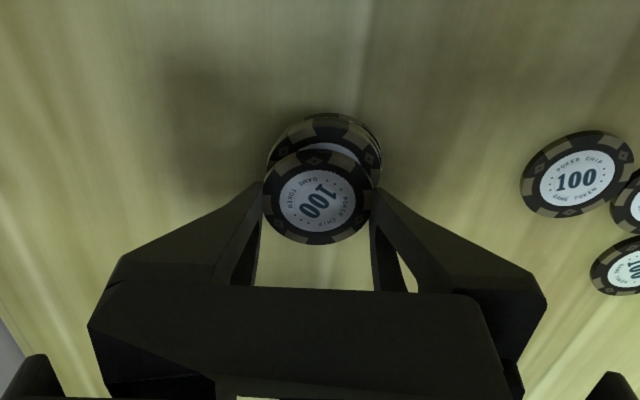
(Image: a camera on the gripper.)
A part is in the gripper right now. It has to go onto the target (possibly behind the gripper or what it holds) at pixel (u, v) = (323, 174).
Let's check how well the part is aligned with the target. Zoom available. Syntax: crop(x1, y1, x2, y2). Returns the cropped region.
crop(160, 60, 400, 300)
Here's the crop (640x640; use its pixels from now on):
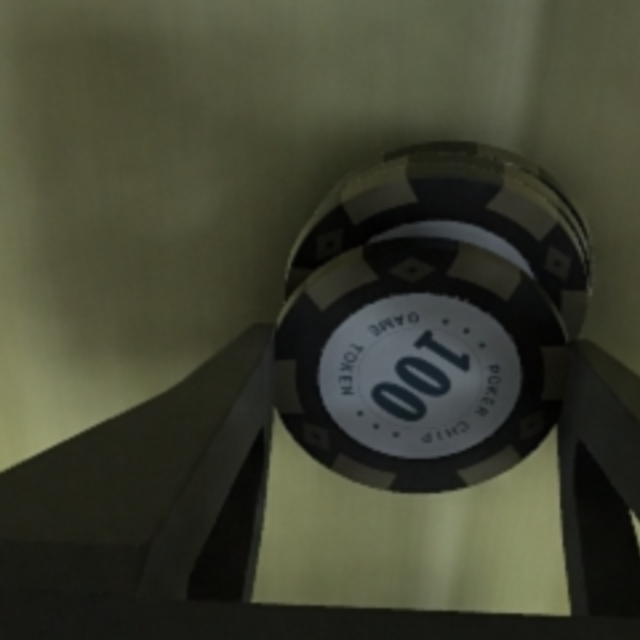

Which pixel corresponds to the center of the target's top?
(436, 306)

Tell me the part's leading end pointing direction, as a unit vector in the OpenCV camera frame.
[-0.01, -0.58, 0.81]

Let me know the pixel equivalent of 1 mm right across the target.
7.6

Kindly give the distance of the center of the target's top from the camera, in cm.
16.1 cm

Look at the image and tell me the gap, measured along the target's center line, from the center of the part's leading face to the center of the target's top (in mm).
3

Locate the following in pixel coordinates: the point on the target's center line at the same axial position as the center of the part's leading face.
(437, 320)

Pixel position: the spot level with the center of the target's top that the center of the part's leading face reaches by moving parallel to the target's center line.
(419, 352)

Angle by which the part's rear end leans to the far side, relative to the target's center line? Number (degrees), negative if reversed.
-5

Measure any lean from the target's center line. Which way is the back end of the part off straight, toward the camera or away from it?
Toward the camera, by 5°.

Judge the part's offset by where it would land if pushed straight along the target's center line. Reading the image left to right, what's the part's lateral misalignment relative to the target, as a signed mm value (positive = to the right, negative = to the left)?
-2 mm

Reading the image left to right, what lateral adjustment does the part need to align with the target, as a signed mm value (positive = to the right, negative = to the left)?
+2 mm

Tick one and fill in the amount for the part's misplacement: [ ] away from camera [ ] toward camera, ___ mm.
Away from camera, 8 mm

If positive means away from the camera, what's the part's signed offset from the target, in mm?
+8 mm

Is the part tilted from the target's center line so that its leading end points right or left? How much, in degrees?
0 deg
